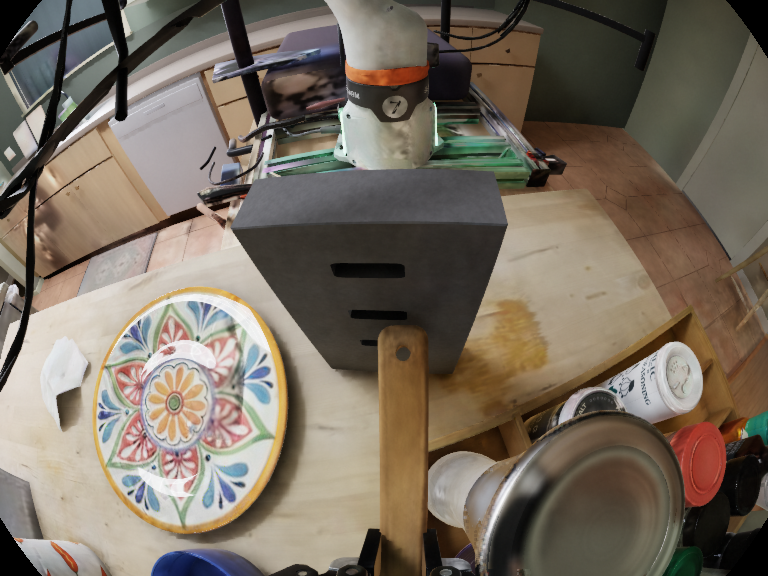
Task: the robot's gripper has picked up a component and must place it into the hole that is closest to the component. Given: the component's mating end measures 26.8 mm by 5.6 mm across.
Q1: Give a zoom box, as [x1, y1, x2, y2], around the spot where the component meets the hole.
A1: [250, 220, 520, 490]
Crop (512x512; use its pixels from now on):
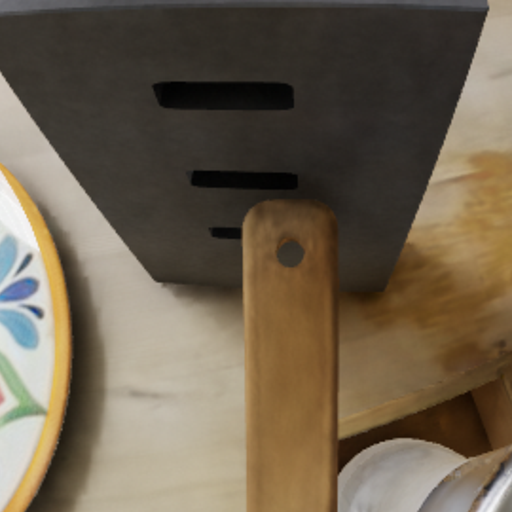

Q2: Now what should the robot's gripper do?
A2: Swing the component's rear end 4 deg left and 8 deg closer to the camera, pivoting on its leading end. Shift the component 14.2 mm left. Then slide it straight in.

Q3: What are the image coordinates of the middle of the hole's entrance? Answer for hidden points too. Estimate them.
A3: [242, 180]

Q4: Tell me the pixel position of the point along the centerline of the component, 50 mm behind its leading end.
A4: [290, 379]

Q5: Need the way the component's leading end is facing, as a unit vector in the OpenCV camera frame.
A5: [0.01, -0.91, 0.41]

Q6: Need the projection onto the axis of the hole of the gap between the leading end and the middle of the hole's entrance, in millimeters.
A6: 6.4 mm

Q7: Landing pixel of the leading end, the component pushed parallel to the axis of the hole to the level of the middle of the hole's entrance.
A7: [290, 182]
